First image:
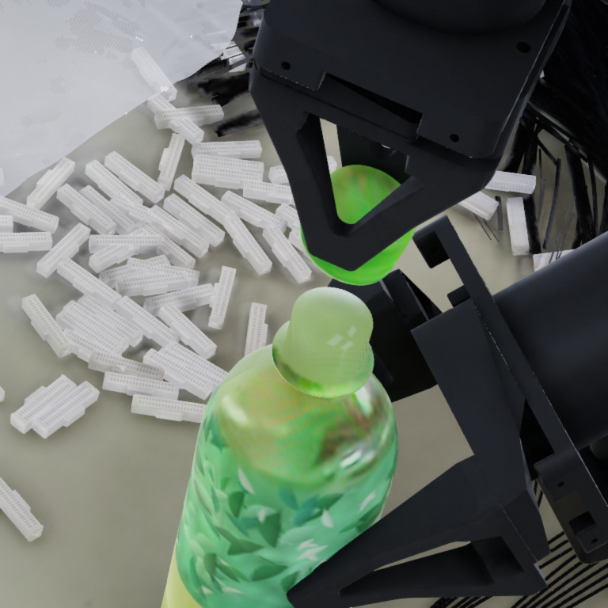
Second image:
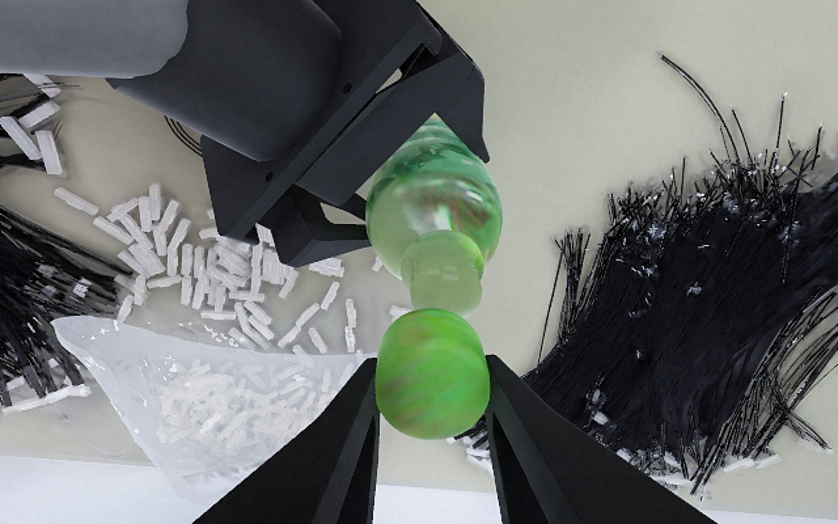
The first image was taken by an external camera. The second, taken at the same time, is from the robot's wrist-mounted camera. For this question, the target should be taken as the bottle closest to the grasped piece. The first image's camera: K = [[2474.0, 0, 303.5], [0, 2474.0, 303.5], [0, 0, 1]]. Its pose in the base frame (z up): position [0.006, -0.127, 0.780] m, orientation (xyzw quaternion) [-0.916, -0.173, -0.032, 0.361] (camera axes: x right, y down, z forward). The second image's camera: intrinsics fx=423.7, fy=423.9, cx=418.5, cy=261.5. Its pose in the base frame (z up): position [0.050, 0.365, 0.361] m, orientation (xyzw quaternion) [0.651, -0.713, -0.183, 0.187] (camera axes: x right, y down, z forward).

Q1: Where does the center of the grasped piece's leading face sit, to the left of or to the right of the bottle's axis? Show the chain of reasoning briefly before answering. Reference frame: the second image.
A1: Leading end at (430, 354), bottle at (446, 295)
Gap along the axis ≈ 24.4 mm
Pushed straight on, it lands at (426, 304)
Its miss has a component of 20.9 px left
Scale that way ≈ 2.96 px/mm
Offset = 20.9 / 2.96 = 7.1 mm
Answer: left
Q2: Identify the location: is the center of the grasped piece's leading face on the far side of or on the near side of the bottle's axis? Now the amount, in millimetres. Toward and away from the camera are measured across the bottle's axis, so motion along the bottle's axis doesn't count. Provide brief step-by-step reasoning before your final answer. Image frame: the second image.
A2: The second image: leading end at (430, 354), bottle at (446, 295)
The first image: leading end at (346, 243), bottle at (332, 318)
Let g be the gap along the axis, d the offset away from the second image's camera, and s the offset to the right in the second image
s ≈ -7.0 mm
In the second image it looks 16.1 mm out along the axis: 0.58 g + 0.82 d + 0.03 s = 16.1
In the first image it looks -2.4 mm across the axis (right is positive): -1.0 d - 0.05 s = -2.4
Solving: g = 24.2 mm, d = 2.8 mm
Answer: far side, 2.8 mm
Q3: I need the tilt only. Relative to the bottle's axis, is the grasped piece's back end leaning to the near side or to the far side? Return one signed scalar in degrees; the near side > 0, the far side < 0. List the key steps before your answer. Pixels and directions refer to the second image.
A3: If it were straight, the grasped piece would be seen about 43° from end-on
It's seen about 30° from end-on
Its back end leans 43 - 30 = 13° to the near side, so its leading end points to the far side
Answer: 13
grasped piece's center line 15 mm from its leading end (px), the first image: (367, 212)
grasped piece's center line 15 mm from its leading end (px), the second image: (432, 384)
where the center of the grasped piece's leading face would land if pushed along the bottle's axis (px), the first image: (330, 298)
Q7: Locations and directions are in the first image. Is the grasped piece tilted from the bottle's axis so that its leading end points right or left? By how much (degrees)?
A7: left, 13 deg
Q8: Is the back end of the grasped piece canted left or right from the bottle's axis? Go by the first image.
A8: right
